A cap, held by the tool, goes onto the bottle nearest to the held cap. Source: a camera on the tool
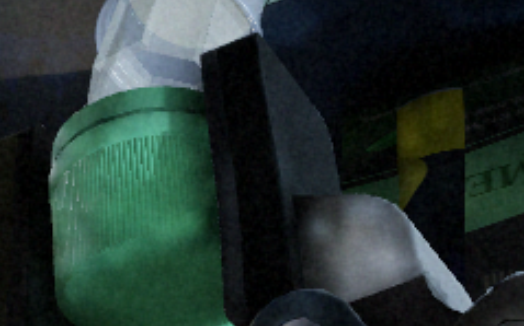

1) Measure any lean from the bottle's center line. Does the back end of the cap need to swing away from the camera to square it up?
No
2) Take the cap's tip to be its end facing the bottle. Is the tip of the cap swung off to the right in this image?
No.
